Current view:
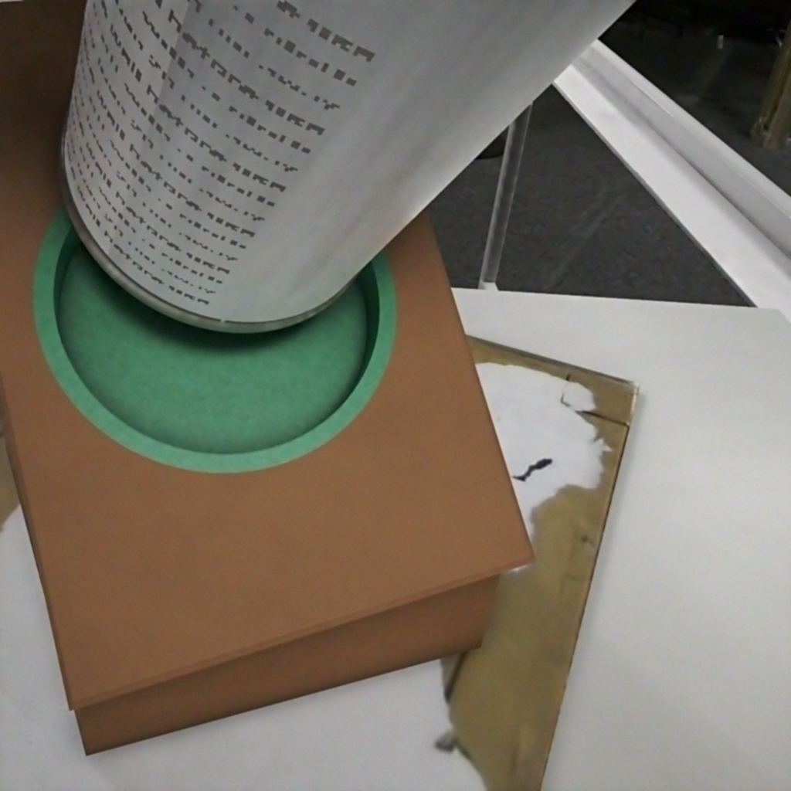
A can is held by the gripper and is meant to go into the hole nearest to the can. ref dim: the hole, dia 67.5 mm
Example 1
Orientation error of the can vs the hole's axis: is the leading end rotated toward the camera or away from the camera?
toward
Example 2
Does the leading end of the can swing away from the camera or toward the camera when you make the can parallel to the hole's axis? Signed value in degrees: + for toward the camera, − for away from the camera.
-3
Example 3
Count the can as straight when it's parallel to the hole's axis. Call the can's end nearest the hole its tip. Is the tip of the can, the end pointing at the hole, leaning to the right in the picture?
No
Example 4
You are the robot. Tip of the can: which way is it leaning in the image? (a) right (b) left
b
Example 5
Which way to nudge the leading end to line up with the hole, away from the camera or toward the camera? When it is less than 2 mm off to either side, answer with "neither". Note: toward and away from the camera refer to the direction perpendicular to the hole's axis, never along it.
toward
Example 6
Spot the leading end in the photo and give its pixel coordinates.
(227, 181)
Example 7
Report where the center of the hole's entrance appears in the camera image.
(224, 296)
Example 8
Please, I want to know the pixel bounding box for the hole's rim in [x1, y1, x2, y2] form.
[53, 151, 379, 454]
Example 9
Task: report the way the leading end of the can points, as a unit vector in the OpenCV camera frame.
[-0.41, 0.24, 0.88]
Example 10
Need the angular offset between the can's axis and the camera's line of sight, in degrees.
31
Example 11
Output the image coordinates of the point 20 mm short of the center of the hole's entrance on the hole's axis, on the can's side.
(232, 259)
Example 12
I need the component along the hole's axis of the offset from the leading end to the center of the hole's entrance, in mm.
7.5
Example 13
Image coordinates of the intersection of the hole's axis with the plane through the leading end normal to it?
(227, 283)
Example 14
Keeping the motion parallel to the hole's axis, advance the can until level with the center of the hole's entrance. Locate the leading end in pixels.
(225, 198)
